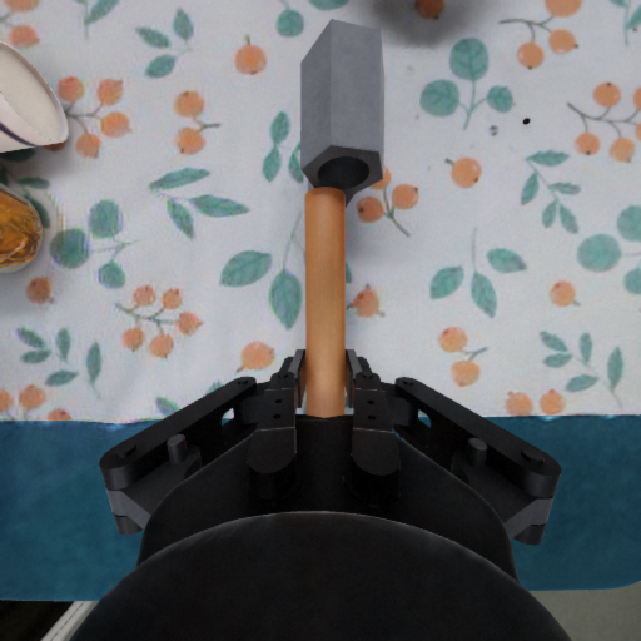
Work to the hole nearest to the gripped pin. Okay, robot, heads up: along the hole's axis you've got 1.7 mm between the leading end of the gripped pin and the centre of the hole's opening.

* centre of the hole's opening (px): (343, 174)
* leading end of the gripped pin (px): (324, 195)
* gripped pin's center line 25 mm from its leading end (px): (324, 237)
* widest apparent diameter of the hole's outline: 52 px
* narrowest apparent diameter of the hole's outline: 32 px
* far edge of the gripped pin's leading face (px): (325, 203)
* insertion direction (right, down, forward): [0.01, -1.00, -0.02]
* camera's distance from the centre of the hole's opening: 14.7 cm
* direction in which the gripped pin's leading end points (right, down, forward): [-0.01, -0.99, -0.11]
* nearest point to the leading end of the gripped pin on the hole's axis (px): (343, 177)
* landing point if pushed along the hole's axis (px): (324, 192)
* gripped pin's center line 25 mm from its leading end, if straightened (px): (324, 236)
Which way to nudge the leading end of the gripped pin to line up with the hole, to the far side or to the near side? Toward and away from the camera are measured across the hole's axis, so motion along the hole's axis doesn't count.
near side
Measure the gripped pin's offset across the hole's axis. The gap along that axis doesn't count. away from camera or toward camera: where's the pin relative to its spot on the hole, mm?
away from camera, 18.1 mm
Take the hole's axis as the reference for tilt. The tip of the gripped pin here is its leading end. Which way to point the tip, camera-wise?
Away from the camera.
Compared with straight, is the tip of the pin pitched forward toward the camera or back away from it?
The tip is pitched forward toward the camera.
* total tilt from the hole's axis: 5°
